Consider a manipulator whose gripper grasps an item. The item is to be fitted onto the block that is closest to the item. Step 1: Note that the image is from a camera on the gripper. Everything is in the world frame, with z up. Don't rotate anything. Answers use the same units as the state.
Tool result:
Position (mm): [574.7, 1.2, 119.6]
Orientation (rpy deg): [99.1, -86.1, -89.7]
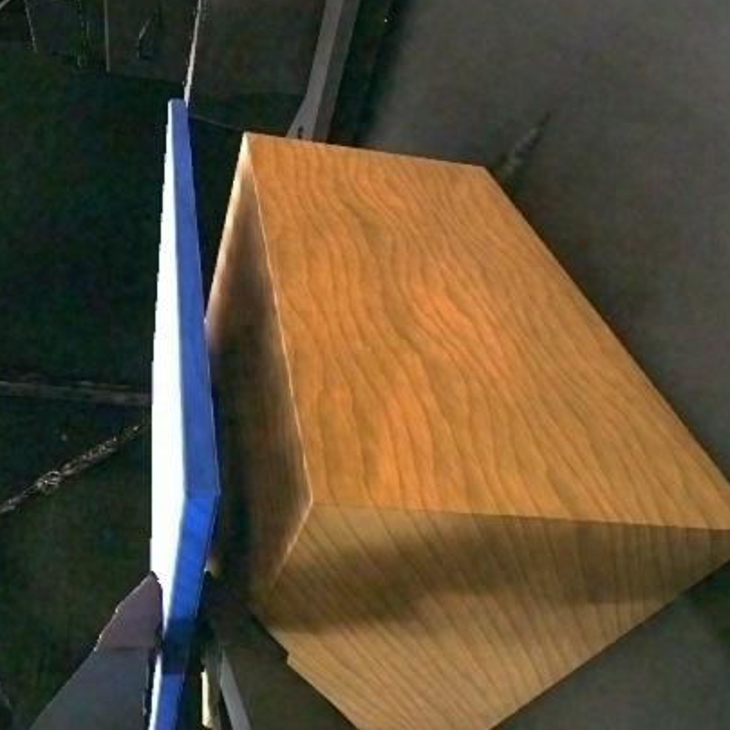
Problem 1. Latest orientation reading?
[99.1, -86.1, -89.7]
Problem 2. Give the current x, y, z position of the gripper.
[574.7, 1.2, 119.6]
